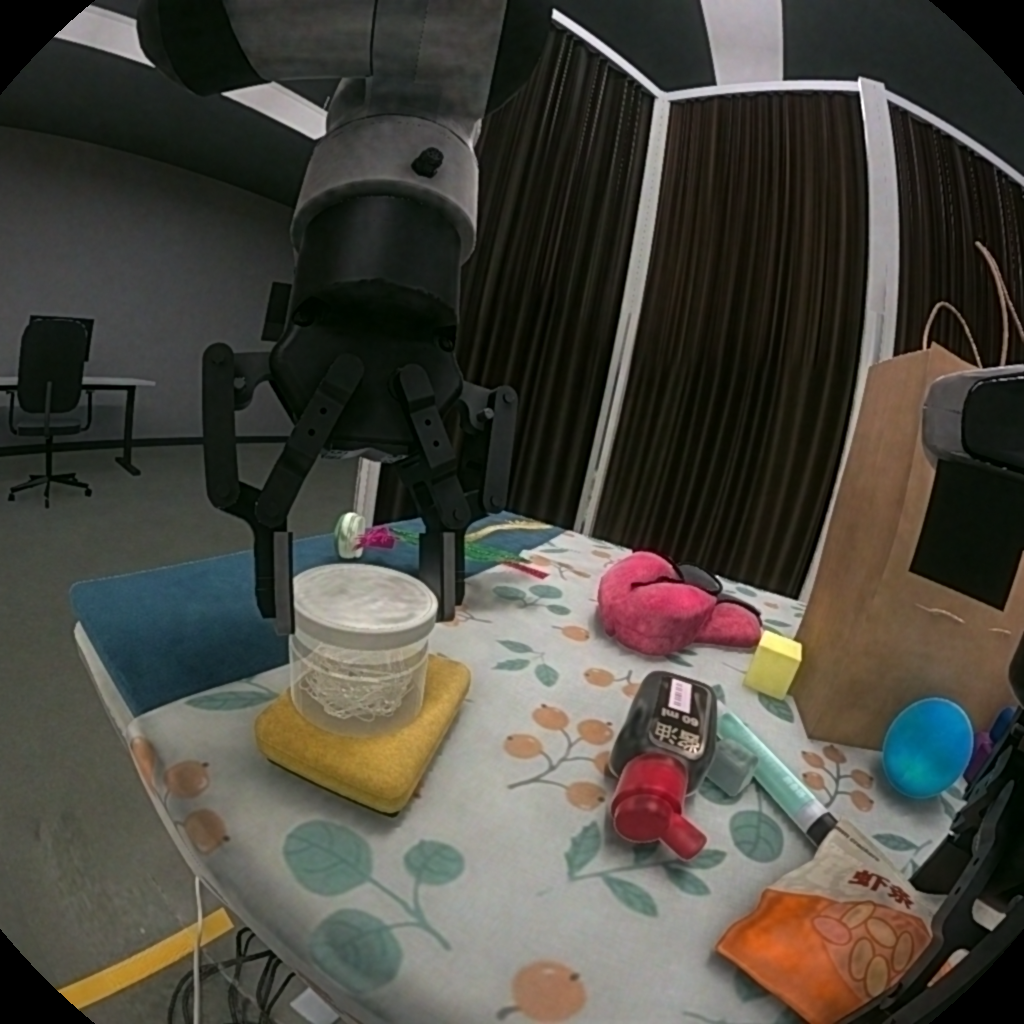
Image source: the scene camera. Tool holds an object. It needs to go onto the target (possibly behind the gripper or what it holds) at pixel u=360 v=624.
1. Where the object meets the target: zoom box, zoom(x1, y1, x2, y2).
zoom(220, 470, 490, 740)
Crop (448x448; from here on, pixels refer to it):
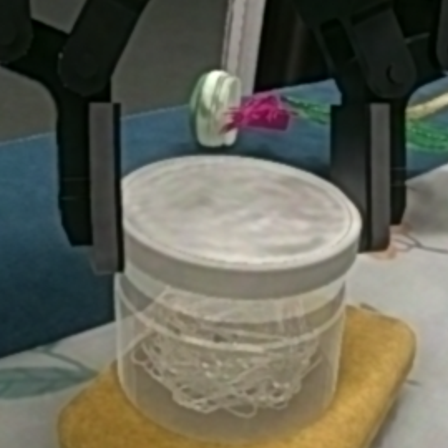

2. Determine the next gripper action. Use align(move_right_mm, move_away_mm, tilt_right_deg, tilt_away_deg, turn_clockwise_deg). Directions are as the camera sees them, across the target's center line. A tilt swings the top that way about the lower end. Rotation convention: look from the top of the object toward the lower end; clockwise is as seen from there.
align(0.0, -0.2, 0, 0, 0)
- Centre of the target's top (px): (232, 256)
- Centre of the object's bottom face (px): (234, 232)
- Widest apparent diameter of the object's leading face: 248 px
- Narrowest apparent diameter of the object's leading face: 118 px
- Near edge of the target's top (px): (229, 321)
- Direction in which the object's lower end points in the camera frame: [-0.19, 0.96, 0.22]
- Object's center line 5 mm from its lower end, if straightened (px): (236, 214)
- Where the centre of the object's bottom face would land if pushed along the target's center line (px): (233, 256)
